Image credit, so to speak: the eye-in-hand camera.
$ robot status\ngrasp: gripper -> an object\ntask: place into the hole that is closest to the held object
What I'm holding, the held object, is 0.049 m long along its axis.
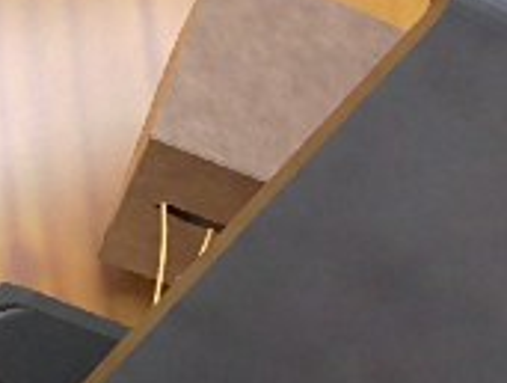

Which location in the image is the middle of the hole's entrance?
x=217, y=228
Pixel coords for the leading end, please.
x=216, y=232
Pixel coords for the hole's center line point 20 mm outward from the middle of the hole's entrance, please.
x=188, y=326
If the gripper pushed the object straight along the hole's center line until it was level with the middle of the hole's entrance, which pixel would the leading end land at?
x=217, y=227
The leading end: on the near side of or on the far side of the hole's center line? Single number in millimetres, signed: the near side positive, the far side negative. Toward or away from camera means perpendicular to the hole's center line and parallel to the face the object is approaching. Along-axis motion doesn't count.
0.4
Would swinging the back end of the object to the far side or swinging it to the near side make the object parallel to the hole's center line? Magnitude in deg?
far side, 5.7°
